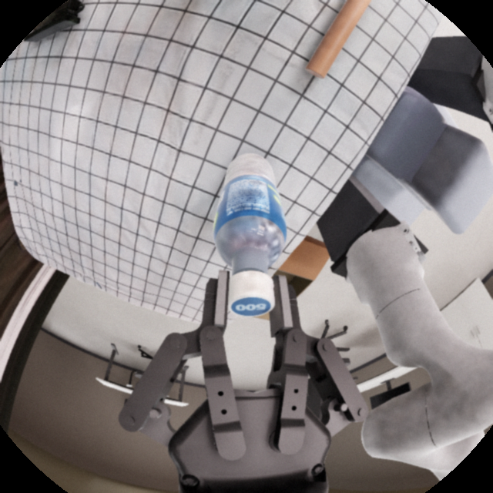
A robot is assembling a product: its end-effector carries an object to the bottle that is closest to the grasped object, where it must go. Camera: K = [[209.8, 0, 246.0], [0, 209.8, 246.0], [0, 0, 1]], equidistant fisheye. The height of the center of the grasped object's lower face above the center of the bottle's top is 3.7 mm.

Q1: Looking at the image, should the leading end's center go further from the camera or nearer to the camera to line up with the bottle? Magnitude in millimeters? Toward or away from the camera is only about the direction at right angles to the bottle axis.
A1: 0.4 mm nearer
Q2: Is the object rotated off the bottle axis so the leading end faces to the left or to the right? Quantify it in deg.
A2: 2° left
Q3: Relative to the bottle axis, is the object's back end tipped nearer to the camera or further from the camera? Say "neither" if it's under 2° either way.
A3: Further
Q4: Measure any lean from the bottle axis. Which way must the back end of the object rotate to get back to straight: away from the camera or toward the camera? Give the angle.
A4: Toward the camera, 4°
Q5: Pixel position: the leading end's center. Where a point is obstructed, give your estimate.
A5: (250, 284)
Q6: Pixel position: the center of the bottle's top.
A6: (249, 280)
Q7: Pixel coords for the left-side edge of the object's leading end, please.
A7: (226, 285)
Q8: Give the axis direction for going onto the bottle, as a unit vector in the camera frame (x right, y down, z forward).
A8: [0.01, -0.66, 0.75]
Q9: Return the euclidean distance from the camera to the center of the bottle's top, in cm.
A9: 14.3 cm
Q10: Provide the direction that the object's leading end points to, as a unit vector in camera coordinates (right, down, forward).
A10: [-0.03, -0.71, 0.70]
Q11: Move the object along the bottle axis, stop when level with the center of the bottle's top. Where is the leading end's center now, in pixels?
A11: (250, 280)
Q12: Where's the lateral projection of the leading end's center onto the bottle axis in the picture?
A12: (249, 284)
